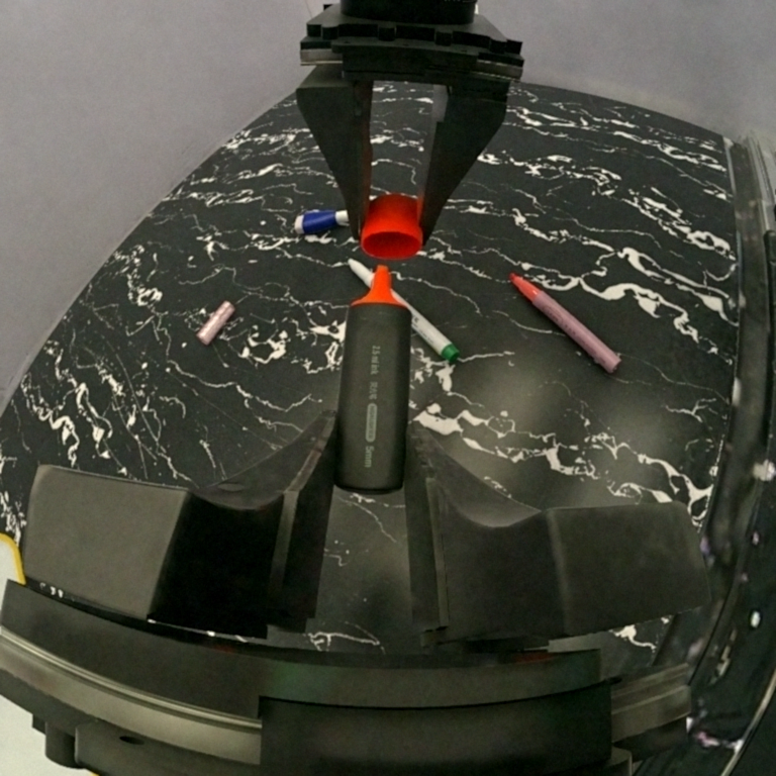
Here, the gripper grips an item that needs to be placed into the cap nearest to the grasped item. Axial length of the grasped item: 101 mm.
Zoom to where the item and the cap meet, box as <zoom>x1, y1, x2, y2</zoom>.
<zoom>330, 200, 460, 330</zoom>
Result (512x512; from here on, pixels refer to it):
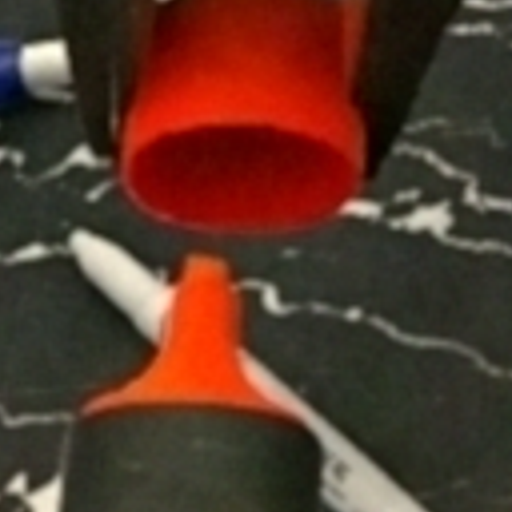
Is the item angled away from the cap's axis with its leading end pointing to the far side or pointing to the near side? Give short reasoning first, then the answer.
If it were straight, the item would be seen about 43° from end-on
It's seen about 48° from end-on
Its back end leans 48 - 43 = 5° to the far side, so its leading end points to the near side
Final answer: near side
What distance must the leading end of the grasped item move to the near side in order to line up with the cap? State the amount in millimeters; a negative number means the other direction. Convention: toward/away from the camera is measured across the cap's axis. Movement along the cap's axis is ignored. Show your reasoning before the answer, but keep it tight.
Leading end at (207, 257), cap at (242, 178)
Gap along the axis ≈ 2.9 mm
Pushed straight in, it lands at (208, 240)
Its miss has a component of 64.3 px to the far side
Scale that way ≈ 6.4 px/mm
Offset = 64.3 / 6.4 = 10.0 mm
Final answer: +10.0
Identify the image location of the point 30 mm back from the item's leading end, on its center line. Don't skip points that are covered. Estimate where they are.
(192, 467)
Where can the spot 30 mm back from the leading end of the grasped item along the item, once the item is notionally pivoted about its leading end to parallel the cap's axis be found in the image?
(191, 453)
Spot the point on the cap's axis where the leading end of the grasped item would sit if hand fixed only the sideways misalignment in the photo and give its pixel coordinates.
(240, 194)
